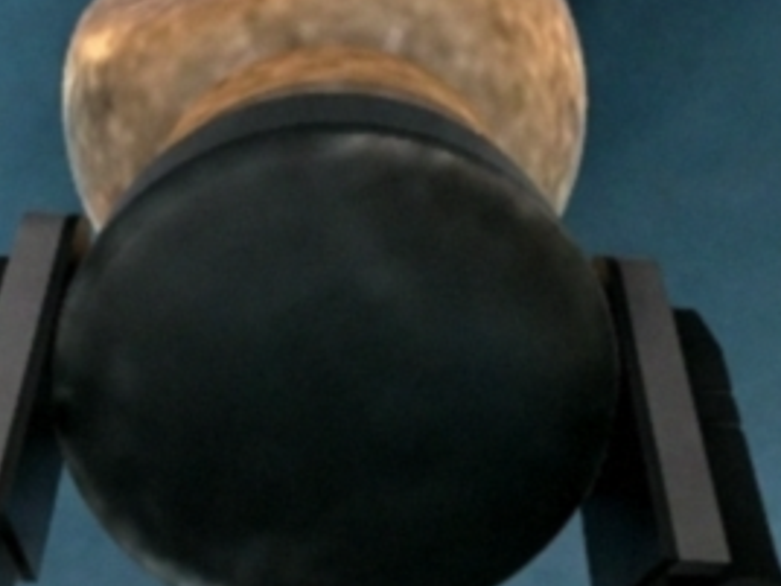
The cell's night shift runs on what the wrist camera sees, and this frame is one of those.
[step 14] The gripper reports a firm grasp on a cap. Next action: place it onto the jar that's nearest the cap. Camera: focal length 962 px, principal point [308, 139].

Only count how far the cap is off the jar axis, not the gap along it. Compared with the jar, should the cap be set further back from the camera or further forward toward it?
Further forward
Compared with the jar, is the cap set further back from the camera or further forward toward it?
Further back
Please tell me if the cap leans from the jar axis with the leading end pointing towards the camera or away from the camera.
Away
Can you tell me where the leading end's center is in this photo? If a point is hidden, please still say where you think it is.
[331, 336]
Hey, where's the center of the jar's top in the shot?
[334, 265]
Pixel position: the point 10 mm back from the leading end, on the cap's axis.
[333, 376]
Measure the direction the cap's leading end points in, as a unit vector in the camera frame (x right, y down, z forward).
[0.00, -0.27, 0.96]
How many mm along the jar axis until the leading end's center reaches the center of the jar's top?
9 mm
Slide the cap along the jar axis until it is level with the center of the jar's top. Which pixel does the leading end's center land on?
[329, 295]
